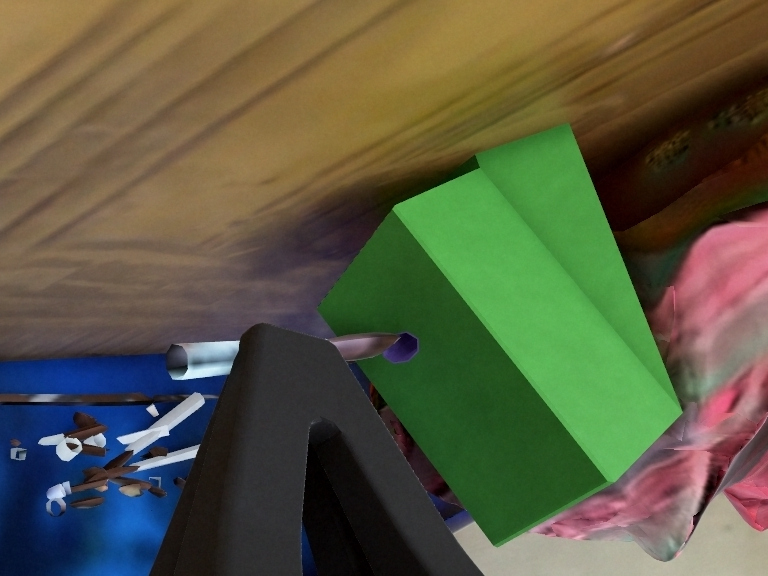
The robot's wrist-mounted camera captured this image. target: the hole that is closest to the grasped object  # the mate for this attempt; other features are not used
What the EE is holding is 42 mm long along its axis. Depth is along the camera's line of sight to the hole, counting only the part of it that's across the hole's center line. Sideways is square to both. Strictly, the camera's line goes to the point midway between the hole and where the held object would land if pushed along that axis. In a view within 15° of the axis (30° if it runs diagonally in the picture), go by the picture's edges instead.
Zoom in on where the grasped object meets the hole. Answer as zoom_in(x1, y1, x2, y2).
zoom_in(310, 310, 440, 440)
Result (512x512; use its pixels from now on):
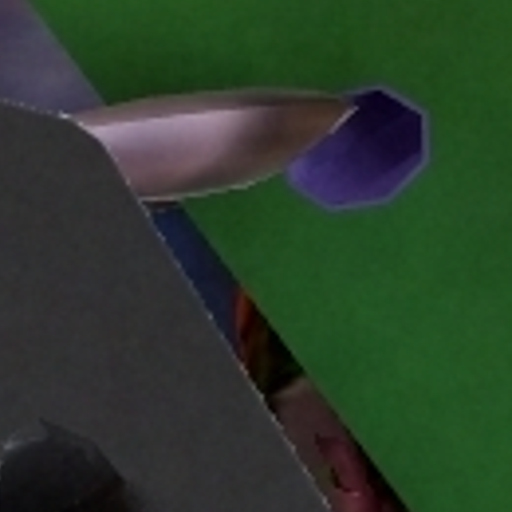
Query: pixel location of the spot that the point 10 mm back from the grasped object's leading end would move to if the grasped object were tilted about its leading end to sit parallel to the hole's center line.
(144, 239)
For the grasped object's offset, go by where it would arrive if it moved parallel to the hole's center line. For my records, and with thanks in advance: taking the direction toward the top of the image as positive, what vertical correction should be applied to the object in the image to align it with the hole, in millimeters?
-1 mm
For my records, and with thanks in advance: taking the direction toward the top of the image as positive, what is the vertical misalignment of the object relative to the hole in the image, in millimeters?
+1 mm
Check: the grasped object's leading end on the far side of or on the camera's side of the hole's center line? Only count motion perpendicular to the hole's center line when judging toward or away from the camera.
Camera's side
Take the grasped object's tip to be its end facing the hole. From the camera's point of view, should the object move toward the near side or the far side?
Toward the far side.
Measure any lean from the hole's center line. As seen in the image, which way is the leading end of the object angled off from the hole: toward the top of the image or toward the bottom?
bottom
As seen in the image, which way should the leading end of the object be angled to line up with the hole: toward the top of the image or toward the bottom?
top
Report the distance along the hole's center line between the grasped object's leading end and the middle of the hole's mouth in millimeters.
3 mm
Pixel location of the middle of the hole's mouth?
(355, 149)
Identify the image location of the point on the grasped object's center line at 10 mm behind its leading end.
(150, 151)
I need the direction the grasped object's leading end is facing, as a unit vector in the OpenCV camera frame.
[0.64, 0.00, 0.77]
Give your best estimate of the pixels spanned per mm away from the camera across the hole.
15.3
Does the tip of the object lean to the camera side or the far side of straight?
It leans to the far side, by 14°.
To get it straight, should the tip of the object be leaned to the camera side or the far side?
Lean it 14° to the camera side.
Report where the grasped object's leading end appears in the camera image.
(314, 138)
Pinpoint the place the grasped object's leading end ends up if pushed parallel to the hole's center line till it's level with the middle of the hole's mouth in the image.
(354, 113)
